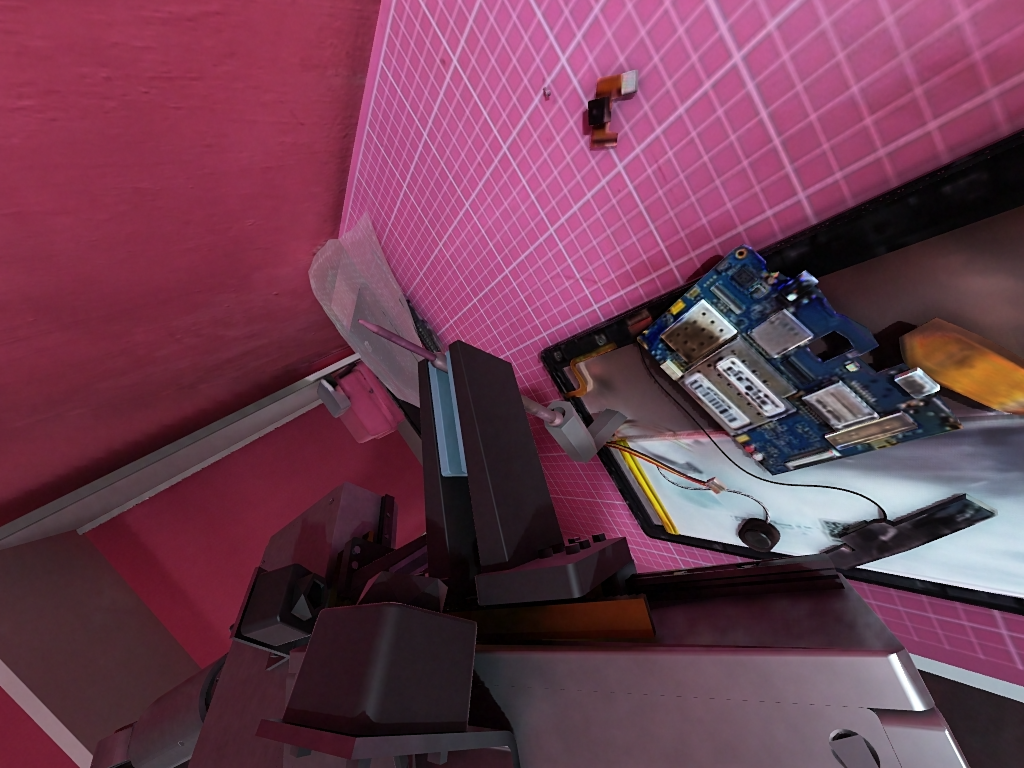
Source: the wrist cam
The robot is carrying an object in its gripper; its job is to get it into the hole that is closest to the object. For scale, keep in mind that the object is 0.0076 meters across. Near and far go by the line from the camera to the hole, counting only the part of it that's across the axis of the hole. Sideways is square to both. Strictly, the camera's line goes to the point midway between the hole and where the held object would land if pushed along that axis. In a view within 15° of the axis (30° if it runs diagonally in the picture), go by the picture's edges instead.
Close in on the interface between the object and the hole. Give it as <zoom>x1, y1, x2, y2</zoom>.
<zoom>500, 370, 600, 470</zoom>
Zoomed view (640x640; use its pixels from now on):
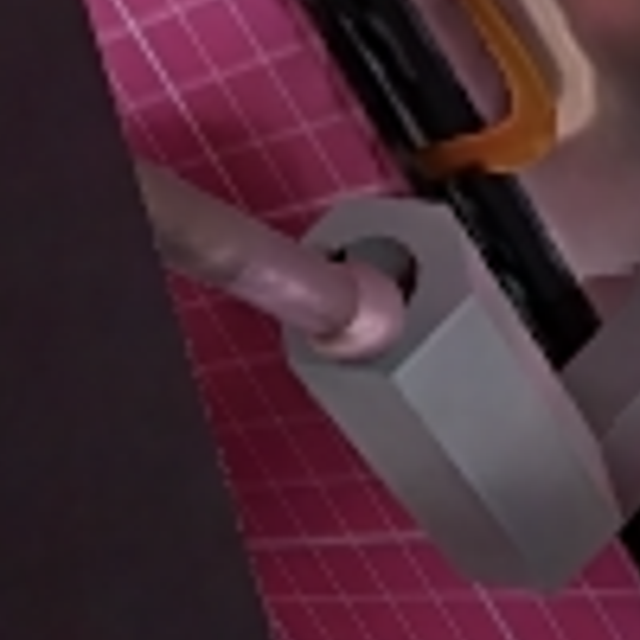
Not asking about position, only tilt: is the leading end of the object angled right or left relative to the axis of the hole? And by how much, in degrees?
Right, 14 degrees
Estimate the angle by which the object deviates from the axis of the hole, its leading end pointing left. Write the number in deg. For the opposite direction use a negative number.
-14
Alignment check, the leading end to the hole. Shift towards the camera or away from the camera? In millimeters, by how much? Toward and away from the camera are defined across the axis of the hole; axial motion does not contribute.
Away, 4.8 mm
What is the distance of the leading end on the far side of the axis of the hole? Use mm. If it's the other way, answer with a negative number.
-4.8
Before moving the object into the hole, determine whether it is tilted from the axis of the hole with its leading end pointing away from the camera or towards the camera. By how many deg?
Away, 7 degrees
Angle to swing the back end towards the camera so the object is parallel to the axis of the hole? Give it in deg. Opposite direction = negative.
-7
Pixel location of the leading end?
(365, 319)
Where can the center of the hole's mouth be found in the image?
(367, 282)
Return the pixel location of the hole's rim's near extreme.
(393, 318)
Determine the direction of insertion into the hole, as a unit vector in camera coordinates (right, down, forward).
[0.44, 0.55, 0.71]
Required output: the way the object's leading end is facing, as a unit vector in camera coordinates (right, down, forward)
[0.57, 0.31, 0.76]
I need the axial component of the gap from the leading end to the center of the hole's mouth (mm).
2.8 mm
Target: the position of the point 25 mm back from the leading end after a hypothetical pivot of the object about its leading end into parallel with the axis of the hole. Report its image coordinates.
(240, 149)
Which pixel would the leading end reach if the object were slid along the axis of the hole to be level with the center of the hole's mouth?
(377, 335)
